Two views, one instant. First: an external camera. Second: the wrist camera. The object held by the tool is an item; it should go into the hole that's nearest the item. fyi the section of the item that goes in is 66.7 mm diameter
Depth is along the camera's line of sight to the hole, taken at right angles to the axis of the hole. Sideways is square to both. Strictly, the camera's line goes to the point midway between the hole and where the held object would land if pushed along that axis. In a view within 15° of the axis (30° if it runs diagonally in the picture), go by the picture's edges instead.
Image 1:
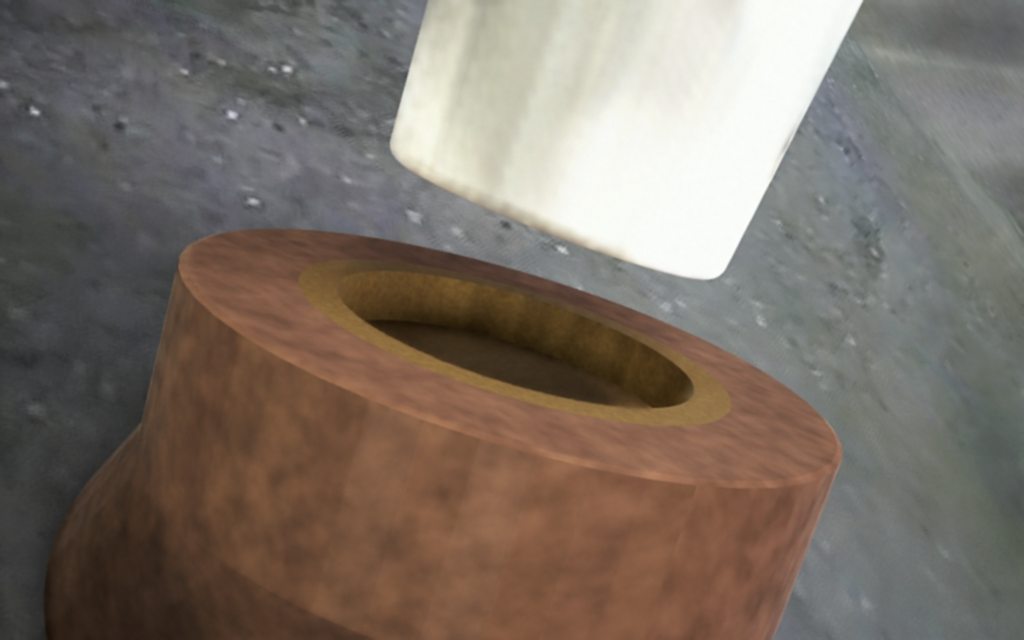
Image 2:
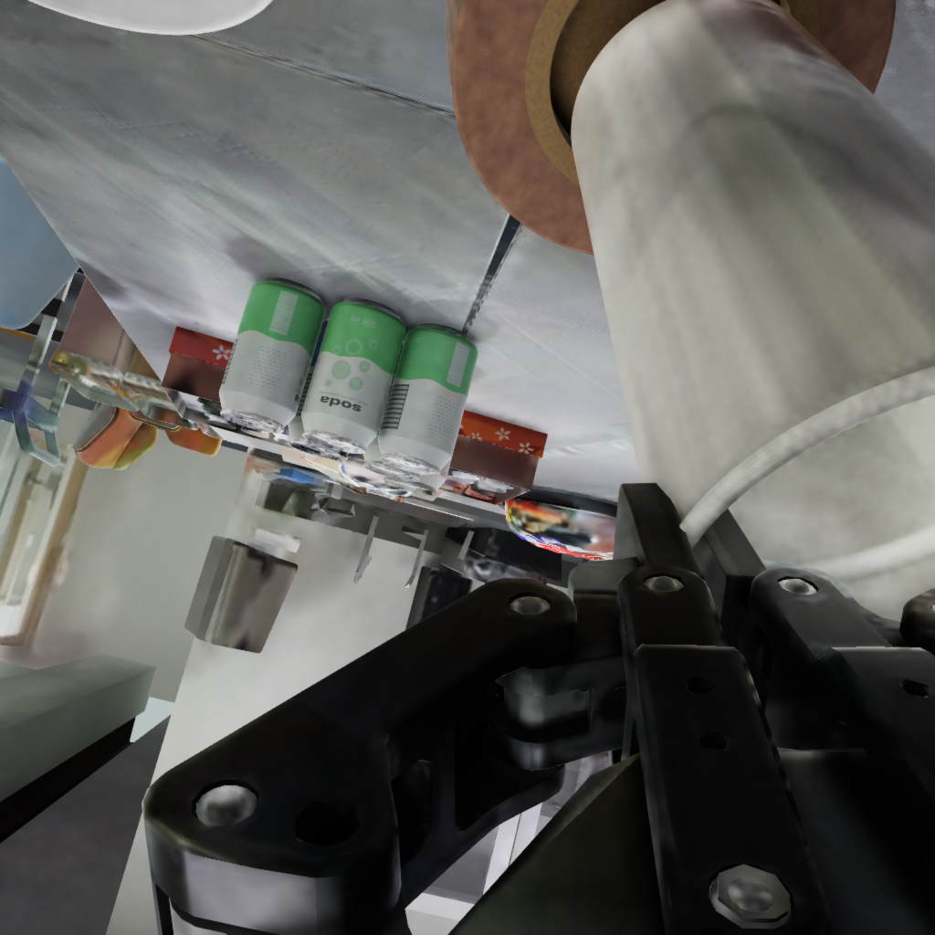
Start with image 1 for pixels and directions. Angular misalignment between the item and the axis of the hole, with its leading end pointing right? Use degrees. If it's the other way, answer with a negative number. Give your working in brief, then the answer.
Leading end at (553, 216)
30 mm back along its center line: (613, 60)
If it were straight, that would be at (601, 56)
The difference has a component of 12.4 px right
At about 5.57 px/mm, that's 12.4 / 5.57 = 2.2 mm
Its tail end leans asin(2.2 / 30) = 4° that way, so its leading end points left
Answer: -4

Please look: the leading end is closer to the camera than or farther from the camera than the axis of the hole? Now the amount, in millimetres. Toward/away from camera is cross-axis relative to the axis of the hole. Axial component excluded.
0.0 mm

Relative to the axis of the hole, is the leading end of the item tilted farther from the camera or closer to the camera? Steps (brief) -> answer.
If it were straight, the item would be seen about 82° from end-on
It's seen about 84° from end-on
Its tail end leans 84 - 82 = 2° farther from the camera, so its leading end points closer to the camera
Answer: closer
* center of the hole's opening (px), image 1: (517, 333)
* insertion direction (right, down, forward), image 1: [-0.28, 0.93, 0.23]
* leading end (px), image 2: (688, 110)
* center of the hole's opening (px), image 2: (670, 72)
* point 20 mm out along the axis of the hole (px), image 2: (686, 104)
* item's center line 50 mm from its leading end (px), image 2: (746, 219)
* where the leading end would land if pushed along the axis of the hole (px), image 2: (670, 73)
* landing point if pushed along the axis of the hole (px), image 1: (517, 333)
